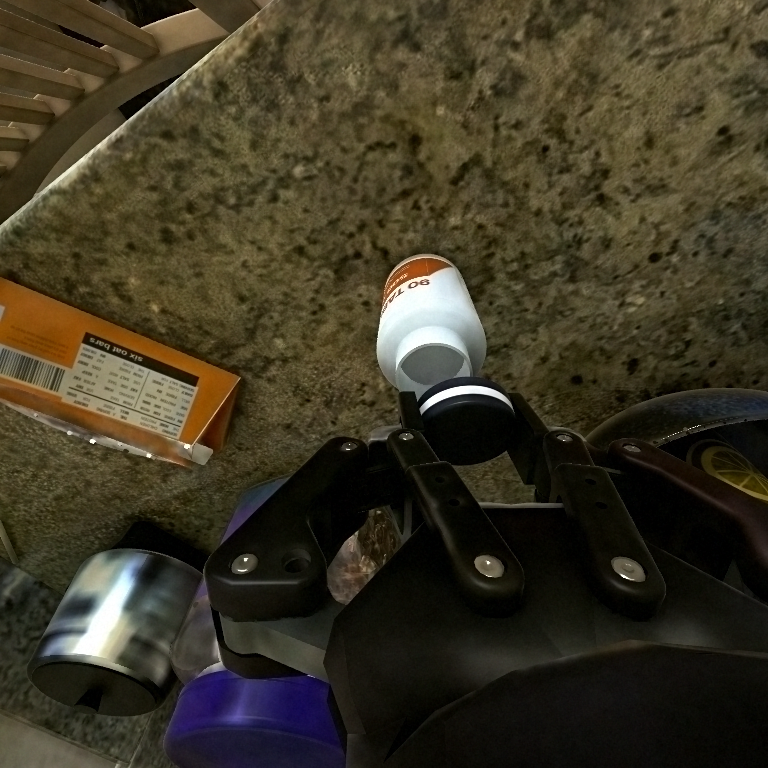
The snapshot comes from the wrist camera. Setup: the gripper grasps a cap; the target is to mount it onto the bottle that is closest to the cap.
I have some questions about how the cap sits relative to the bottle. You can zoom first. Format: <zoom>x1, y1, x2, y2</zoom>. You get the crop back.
<zoom>300, 260, 540, 500</zoom>
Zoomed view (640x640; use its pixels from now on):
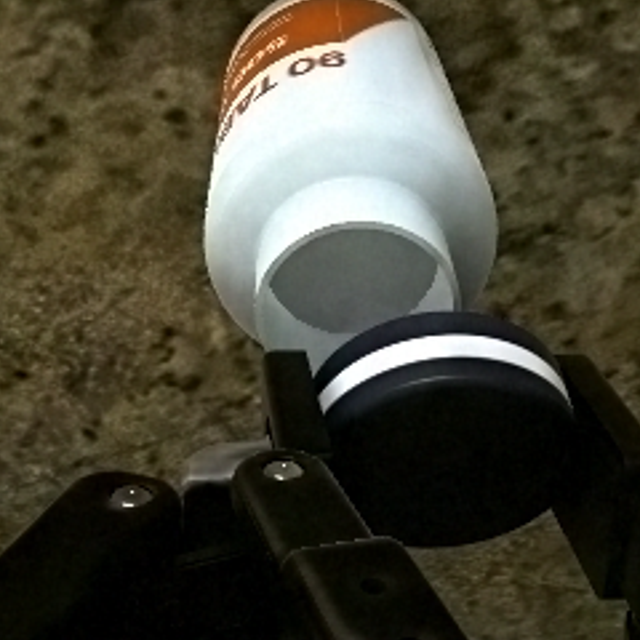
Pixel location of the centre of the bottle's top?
[357, 313]
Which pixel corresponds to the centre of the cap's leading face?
[431, 401]
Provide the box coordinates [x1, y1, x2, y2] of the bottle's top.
[255, 221, 460, 396]
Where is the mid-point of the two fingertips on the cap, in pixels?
[422, 406]
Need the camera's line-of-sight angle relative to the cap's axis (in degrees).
49
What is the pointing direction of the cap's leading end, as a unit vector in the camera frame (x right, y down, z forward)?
[0.00, -0.69, 0.72]
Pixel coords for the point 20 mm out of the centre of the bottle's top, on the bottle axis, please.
[365, 387]
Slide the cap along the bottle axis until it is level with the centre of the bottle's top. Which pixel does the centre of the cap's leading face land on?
[428, 386]
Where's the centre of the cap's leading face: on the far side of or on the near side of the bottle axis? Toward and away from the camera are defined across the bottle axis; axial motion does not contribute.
far side
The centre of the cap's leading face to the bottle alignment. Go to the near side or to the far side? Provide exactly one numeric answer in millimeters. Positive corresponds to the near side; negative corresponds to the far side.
15.6
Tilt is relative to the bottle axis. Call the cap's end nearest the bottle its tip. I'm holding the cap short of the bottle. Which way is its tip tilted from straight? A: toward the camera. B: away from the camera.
A
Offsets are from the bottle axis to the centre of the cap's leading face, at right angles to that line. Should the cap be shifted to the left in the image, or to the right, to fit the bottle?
It should be shifted to the left.
